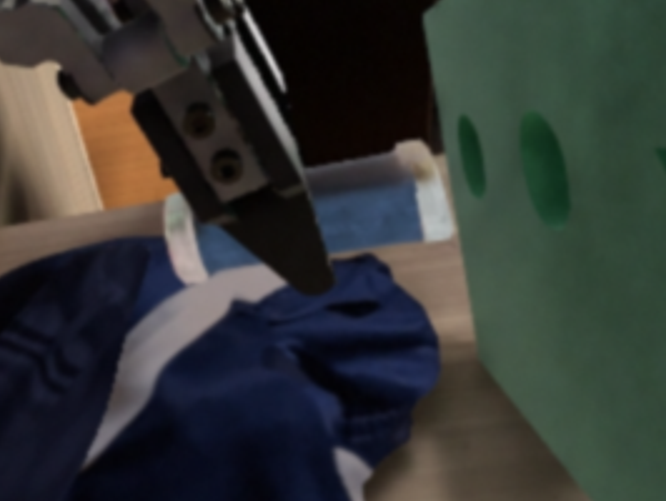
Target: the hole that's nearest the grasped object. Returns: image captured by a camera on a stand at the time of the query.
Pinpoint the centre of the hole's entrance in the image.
(542, 169)
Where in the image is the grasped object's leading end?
(437, 187)
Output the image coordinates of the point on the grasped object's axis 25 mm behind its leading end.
(315, 211)
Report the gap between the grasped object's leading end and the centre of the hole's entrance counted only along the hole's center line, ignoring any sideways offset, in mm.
19
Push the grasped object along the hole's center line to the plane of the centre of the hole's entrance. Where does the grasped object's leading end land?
(540, 177)
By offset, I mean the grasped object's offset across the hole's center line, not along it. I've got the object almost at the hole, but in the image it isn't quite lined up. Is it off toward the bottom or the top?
bottom
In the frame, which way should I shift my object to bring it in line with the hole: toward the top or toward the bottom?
top
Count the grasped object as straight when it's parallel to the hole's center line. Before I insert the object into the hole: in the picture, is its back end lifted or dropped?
Dropped
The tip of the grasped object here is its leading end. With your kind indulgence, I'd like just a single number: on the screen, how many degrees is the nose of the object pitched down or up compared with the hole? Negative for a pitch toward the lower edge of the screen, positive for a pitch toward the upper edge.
+6.0°
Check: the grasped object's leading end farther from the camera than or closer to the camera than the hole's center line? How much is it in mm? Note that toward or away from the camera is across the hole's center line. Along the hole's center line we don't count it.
2 mm farther
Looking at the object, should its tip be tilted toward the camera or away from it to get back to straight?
away
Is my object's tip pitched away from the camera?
No.
